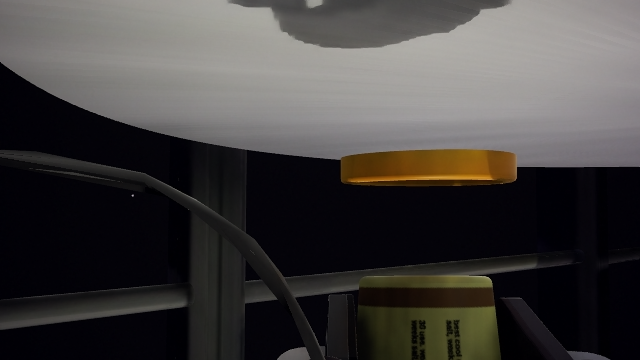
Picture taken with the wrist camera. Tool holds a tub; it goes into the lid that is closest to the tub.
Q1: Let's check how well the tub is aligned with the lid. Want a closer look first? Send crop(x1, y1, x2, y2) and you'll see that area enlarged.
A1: crop(280, 60, 580, 360)
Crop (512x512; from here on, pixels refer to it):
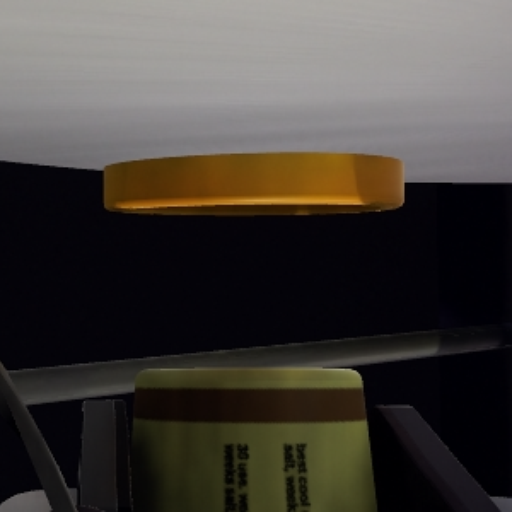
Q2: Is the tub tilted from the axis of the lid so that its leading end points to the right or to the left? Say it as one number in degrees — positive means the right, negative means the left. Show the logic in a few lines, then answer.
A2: Leading end at (245, 368)
20 mm back along its center line: (250, 491)
If it were straight, that would be at (246, 488)
The difference has a component of 3.8 px to the right
At about 6.09 px/mm, that's 3.8 / 6.09 = 0.6 mm
Its rear end leans asin(0.6 / 20) = 2° that way, so its leading end points to the left
Final answer: -2
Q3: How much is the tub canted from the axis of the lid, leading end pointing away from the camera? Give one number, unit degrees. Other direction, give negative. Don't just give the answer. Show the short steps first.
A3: If it were straight, the tub would be seen about 97° from end-on
It's seen about 89° from end-on
Its rear end leans 97 - 89 = 8° nearer to the camera, so its leading end points further from the camera
Final answer: 8
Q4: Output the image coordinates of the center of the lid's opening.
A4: (249, 209)
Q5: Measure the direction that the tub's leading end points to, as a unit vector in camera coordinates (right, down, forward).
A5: [0.00, -0.98, 0.18]
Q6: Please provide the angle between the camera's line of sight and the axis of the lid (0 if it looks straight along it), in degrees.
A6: 87
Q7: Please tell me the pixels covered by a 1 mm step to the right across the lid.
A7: 5.9
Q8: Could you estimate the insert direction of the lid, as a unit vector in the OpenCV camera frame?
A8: [0.00, -1.00, 0.05]
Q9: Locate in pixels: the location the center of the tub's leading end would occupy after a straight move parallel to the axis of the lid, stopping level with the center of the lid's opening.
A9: (245, 208)
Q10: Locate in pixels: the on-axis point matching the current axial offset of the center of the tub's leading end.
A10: (250, 367)
